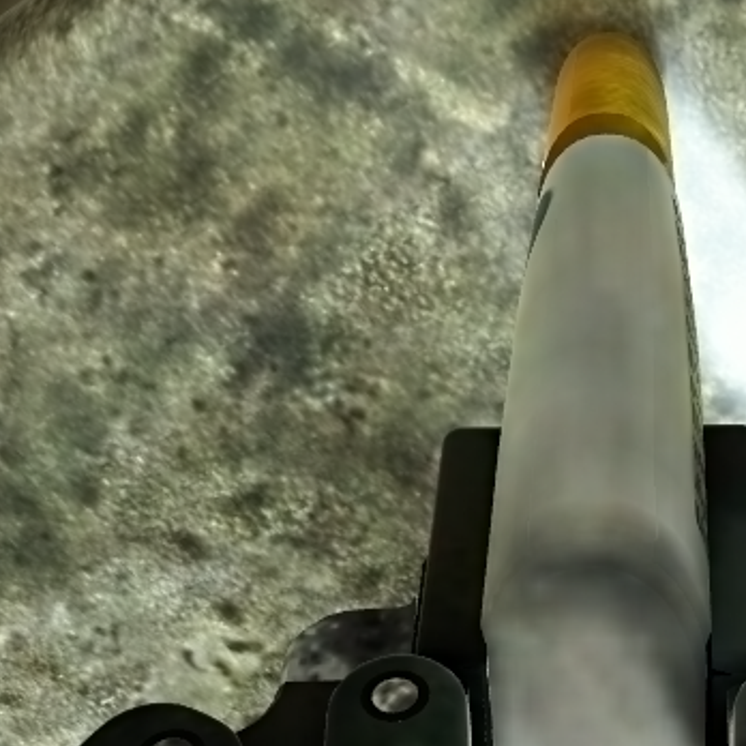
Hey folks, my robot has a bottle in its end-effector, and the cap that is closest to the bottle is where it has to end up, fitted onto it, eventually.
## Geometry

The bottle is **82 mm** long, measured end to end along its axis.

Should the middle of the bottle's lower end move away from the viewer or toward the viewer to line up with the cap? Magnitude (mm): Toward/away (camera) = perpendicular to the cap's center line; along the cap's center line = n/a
4 mm away
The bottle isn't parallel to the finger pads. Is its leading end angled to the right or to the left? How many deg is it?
1° right
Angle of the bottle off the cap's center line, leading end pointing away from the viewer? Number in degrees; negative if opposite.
-1
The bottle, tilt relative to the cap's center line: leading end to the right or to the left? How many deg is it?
0°
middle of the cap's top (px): (607, 236)
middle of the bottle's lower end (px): (609, 265)
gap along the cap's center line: 16 mm
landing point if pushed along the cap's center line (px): (611, 210)
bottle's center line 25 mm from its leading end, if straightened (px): (606, 367)
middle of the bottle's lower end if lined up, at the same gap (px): (606, 292)
